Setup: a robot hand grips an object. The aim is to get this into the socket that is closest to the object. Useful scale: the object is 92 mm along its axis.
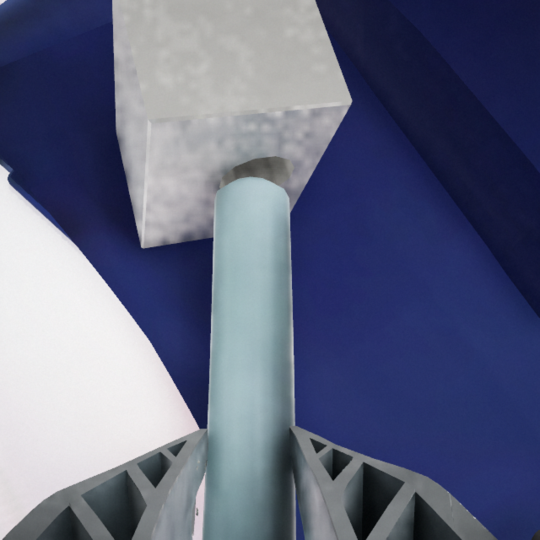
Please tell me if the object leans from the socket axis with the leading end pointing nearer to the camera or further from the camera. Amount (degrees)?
further, 6 deg
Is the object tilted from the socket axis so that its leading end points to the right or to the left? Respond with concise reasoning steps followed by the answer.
Leading end at (252, 189)
50 mm back along its center line: (250, 398)
If it were straight, that would be at (311, 392)
The difference has a component of 59.3 px to the left
At about 4.71 px/mm, that's 59.3 / 4.71 = 12.6 mm
Its tail end leans asin(12.6 / 50) = 15° that way, so its leading end points to the right
So: right
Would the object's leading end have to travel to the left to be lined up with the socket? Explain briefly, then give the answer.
Leading end at (252, 189), socket at (257, 177)
Gap along the axis ≈ 2.8 mm
Pushed straight in, it lands at (249, 179)
Its miss has a component of 7.9 px to the left
Scale that way ≈ 4.11 px/mm
Offset = 7.9 / 4.11 = 1.9 mm
So: no
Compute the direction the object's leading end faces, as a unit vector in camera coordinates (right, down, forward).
[0.00, -0.93, 0.38]
